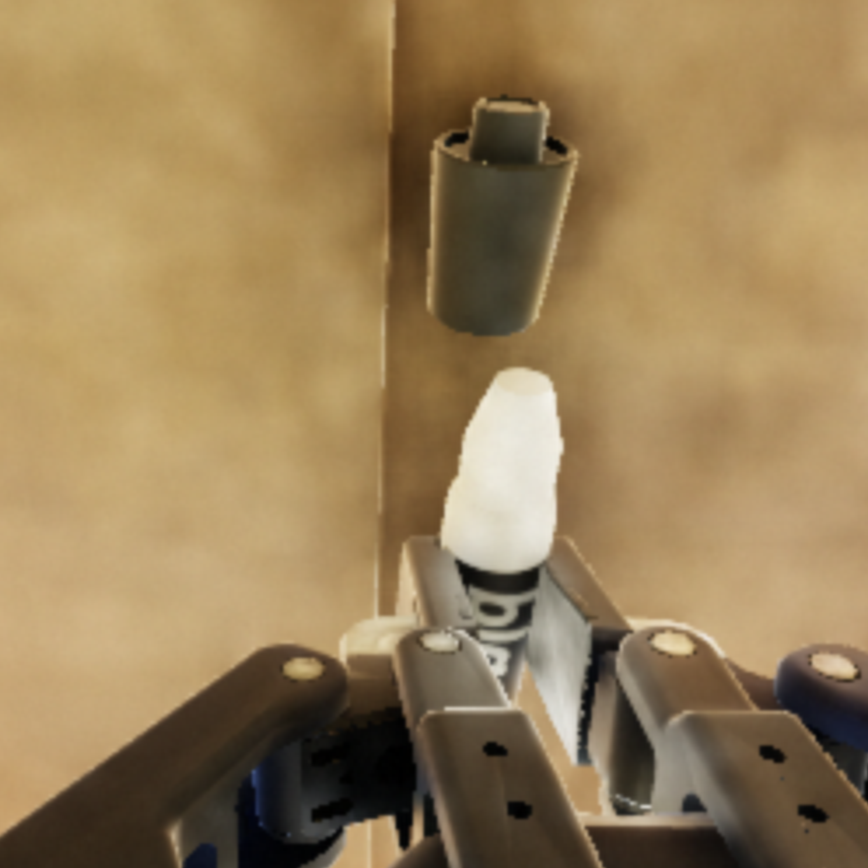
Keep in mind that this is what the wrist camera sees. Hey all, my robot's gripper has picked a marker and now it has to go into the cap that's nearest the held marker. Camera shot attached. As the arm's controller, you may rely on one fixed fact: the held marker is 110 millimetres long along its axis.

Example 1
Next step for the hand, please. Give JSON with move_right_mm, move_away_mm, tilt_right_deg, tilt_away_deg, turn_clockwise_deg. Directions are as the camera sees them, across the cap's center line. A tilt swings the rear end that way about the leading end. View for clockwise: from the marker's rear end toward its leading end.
{"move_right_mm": -7.3, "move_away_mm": 2.7, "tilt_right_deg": 0, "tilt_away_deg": 0, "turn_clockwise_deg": 0}
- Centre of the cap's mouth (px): (482, 311)
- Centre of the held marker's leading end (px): (523, 381)
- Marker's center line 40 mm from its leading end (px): (485, 591)
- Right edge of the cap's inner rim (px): (535, 317)
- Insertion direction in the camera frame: [0.02, -0.80, -0.60]
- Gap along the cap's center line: 8.9 mm
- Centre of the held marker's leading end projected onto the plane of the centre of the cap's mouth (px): (533, 325)
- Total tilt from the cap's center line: 0 degrees
